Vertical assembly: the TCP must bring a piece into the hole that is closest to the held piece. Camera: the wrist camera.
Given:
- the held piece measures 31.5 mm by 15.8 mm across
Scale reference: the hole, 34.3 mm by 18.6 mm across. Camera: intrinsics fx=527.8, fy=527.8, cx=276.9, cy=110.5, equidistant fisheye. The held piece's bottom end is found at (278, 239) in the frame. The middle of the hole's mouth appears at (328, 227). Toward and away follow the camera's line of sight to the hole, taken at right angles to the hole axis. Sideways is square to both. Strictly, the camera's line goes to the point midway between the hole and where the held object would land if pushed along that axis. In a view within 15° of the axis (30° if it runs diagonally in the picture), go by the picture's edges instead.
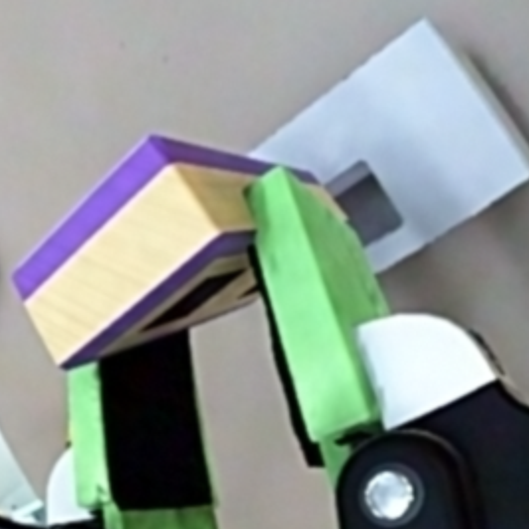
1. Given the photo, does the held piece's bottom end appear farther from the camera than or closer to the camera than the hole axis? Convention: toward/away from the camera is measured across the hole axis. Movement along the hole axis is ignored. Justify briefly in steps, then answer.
Leading end at (278, 239), hole at (328, 227)
Gap along the axis ≈ 12.6 mm
Pushed straight in, it lands at (302, 229)
Its miss has a component of 24.0 px farther from the camera
Scale that way ≈ 3.65 px/mm
Offset = 24.0 / 3.65 = 6.6 mm
=> Farther
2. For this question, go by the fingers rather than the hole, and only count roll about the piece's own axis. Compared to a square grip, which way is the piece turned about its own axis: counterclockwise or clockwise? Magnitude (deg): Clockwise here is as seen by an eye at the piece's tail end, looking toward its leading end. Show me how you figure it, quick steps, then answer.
Across its leading end, its midline runs from (258, 212) to (299, 267)
Square in the fingers, that would run from (263, 209) to (295, 270)
So it's rolled about 9° counterclockwise
=> 9° counterclockwise
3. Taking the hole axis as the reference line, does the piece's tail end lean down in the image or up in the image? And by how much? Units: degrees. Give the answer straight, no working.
4° up
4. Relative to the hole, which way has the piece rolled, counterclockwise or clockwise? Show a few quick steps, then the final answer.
Across its leading end, its midline runs from (258, 212) to (299, 267)
Matched to the hole, that would run from (262, 209) to (295, 269)
So it's rolled about 8° counterclockwise
=> Counterclockwise
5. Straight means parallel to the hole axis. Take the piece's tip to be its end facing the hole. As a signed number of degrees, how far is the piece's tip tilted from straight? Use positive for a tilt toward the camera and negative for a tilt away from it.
-11°
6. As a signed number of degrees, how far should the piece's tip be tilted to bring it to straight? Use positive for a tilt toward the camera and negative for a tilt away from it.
+11°
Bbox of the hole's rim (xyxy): [259, 157, 406, 290]
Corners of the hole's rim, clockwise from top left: (259, 228), (363, 157), (406, 224), (295, 290)
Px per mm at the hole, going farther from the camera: 3.7
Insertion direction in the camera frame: [0.47, 0.02, 0.88]
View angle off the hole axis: 25°
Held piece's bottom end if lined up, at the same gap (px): (306, 237)
